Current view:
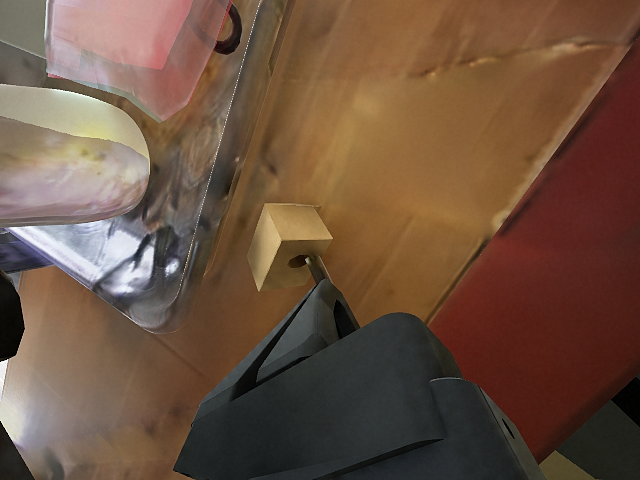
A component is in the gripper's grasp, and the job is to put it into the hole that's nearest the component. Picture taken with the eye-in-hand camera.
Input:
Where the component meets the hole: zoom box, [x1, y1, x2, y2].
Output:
[250, 200, 350, 300]
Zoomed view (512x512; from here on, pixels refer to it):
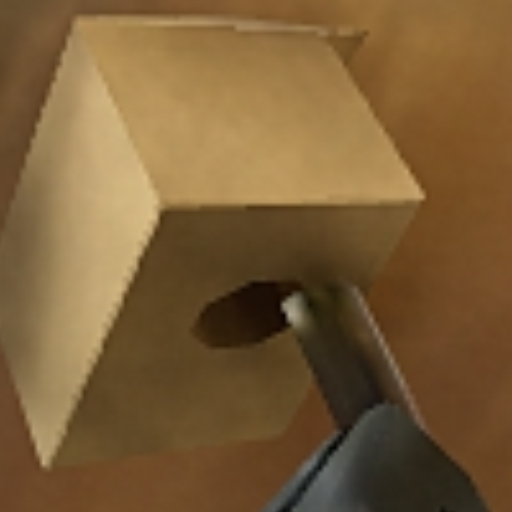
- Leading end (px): (317, 291)
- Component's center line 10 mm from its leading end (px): (352, 365)
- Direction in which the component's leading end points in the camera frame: [-0.40, -0.80, 0.45]
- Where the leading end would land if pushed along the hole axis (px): (311, 279)
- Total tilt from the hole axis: 8°
